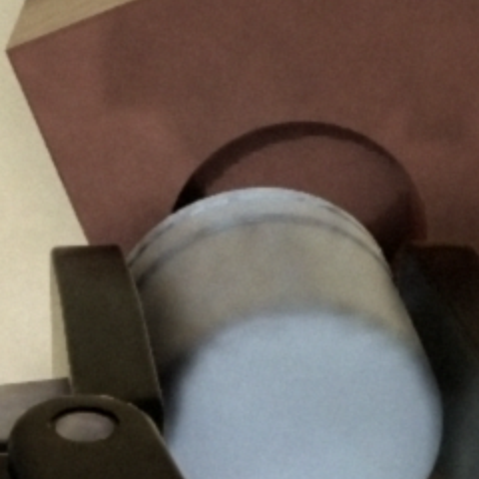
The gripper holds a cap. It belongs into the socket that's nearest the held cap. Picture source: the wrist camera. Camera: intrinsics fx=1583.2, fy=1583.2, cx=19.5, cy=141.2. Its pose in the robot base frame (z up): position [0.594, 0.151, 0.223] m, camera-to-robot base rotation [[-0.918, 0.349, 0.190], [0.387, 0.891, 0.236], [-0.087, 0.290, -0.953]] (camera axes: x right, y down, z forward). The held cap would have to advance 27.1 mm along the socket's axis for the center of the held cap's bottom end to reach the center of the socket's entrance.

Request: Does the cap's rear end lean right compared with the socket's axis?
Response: yes

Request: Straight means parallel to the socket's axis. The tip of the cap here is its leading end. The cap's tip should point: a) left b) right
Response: b

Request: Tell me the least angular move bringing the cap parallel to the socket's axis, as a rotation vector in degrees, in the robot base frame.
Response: [8, 4, 0]

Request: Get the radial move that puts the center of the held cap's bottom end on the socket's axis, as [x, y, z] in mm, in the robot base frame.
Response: [-6.1, 4.3, 0.0]

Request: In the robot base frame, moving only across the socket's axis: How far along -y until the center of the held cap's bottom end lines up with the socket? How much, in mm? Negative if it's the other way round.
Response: -4.3

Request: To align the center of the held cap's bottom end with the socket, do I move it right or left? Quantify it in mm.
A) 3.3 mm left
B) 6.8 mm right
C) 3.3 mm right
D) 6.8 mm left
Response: B

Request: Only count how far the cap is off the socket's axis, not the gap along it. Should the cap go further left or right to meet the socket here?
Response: right

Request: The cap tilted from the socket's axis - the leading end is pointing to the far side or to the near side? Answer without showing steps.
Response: near side

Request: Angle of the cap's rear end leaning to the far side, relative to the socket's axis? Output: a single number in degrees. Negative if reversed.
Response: 7

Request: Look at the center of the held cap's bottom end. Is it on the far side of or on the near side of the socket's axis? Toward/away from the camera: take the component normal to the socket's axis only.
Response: near side

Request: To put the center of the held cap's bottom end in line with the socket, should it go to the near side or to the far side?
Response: far side
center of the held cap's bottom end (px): (248, 315)
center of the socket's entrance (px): (295, 243)
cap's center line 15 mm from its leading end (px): (273, 388)
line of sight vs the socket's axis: 21°
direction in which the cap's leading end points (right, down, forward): [-0.03, -0.39, 0.92]
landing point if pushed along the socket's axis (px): (237, 229)
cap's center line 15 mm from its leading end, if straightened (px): (255, 374)
